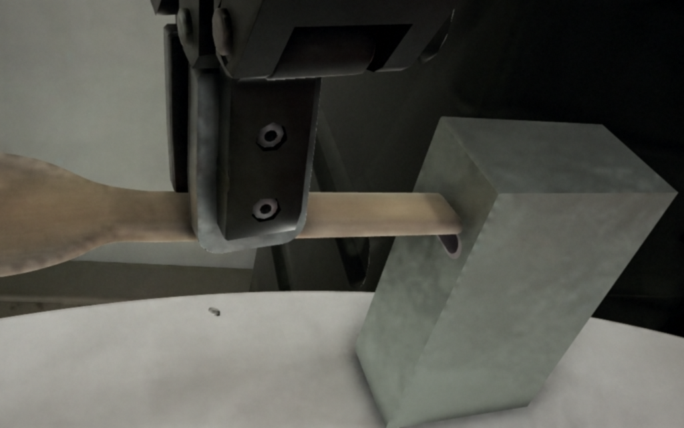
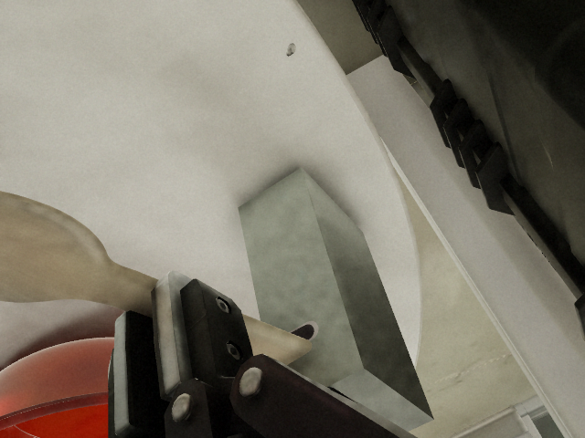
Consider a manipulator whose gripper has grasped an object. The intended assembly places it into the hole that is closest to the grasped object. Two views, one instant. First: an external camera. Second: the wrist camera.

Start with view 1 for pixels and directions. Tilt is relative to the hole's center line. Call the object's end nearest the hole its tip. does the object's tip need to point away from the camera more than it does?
no
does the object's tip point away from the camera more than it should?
yes
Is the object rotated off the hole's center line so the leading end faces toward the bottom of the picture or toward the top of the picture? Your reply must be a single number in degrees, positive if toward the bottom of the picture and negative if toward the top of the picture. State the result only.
1
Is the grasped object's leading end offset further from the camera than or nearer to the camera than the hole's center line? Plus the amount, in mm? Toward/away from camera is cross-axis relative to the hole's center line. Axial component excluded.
Nearer, 5 mm
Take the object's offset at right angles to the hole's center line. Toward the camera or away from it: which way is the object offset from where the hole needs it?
Toward
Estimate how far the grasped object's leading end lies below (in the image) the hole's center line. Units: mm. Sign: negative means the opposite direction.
-5
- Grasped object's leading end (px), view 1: [449, 213]
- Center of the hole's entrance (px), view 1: [444, 231]
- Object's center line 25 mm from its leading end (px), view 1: [367, 213]
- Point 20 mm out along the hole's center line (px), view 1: [375, 233]
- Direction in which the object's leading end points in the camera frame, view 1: [0.86, 0.00, 0.50]
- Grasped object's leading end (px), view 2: [296, 353]
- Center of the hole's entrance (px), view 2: [295, 338]
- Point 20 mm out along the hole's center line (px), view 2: [262, 315]
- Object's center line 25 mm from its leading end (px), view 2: [248, 336]
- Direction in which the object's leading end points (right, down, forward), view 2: [0.59, 0.37, 0.71]
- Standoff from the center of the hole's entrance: 1 mm
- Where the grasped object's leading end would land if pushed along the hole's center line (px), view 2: [298, 355]
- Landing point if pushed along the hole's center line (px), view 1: [453, 213]
